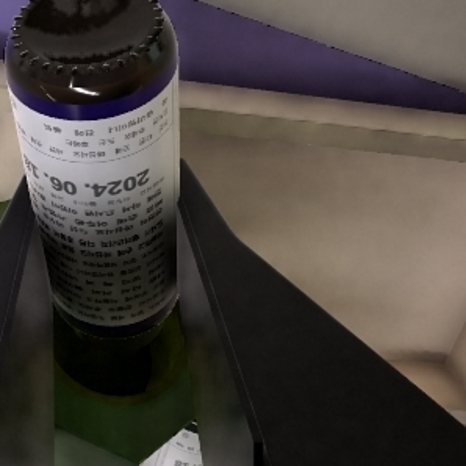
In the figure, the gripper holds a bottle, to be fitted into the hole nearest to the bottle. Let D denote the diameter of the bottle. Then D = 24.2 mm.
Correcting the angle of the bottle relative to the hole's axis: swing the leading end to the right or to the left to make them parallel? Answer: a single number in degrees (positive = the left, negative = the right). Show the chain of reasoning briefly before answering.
Leading end at [117, 312]
50 mm back along its center line: [97, 129]
If it were straight, that would be at [217, 190]
The difference has a component of 105.0 px to the left
At about 6.49 px/mm, that's 105.0 / 6.49 = 16.2 mm
Its back end leans asin(16.2 / 50) = 19° that way, so its leading end points to the right
=> +19

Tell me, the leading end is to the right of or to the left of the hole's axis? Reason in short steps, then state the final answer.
Leading end at [117, 312], hole at [112, 326]
Gap along the axis ≈ 6.5 mm
Pushed straight in, it lands at [108, 324]
Its miss has a component of 4.4 px to the left
Scale that way ≈ 4.82 px/mm
Offset = 4.4 / 4.82 = 0.9 mm
=> left

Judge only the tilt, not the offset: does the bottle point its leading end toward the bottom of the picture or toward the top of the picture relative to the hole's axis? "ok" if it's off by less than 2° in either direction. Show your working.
Leading end at [117, 312]
50 mm back along its center line: [97, 129]
If it were straight, that would be at [217, 190]
The difference has a component of 65.5 px toward the top of the picture
At about 5.82 px/mm, that's 65.5 / 5.82 = 11.3 mm
Its back end leans asin(11.3 / 50) = 13° that way, so its leading end points toward the bottom of the picture
=> down
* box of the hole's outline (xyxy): [43, 262, 180, 395]
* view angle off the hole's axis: 26°
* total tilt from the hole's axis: 23°
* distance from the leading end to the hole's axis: 1.0 mm
